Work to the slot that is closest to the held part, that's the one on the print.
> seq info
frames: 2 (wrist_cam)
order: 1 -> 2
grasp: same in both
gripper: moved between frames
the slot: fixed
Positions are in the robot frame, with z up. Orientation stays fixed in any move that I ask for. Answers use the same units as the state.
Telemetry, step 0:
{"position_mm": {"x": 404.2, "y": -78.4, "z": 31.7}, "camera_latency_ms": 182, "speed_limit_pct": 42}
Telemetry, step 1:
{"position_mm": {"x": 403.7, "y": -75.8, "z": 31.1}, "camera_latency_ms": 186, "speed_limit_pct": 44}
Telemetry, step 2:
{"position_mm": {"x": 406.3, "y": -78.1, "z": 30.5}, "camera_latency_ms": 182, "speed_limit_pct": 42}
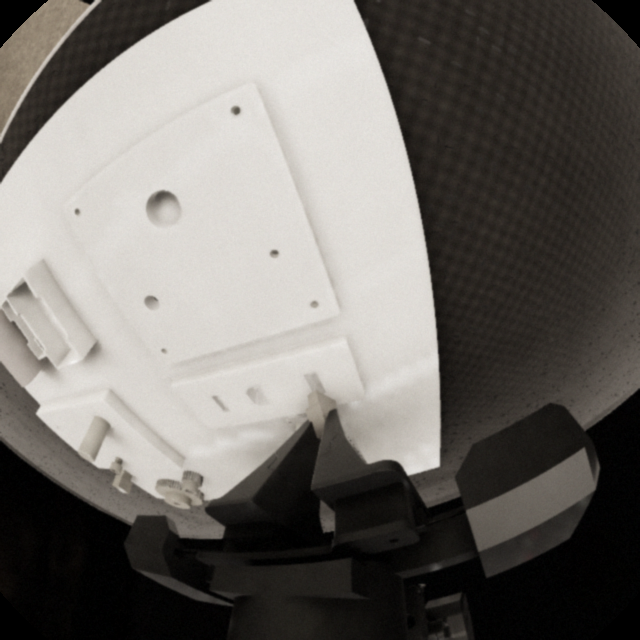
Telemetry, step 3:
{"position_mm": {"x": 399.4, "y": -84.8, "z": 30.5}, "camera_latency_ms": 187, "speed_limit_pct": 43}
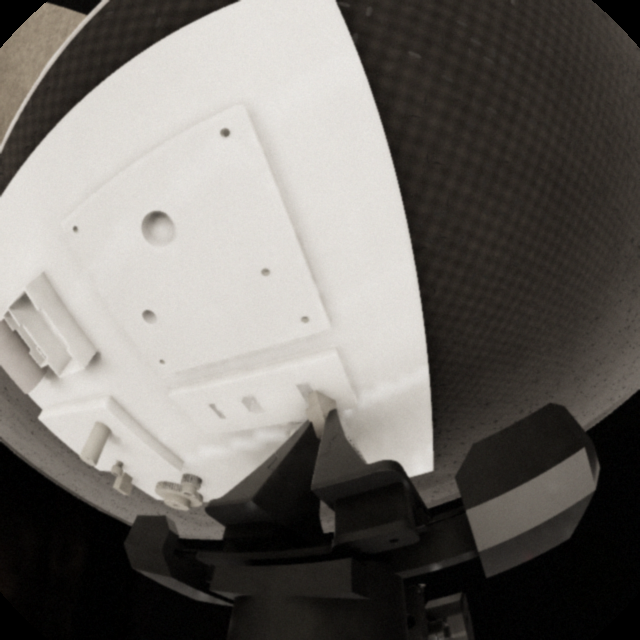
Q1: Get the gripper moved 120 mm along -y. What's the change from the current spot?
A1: {"x": 0.0, "y": -120.0, "z": 0.0}
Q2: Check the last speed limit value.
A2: 43%
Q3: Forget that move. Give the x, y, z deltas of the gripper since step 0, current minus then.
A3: {"x": -4.8, "y": -6.4, "z": -1.2}
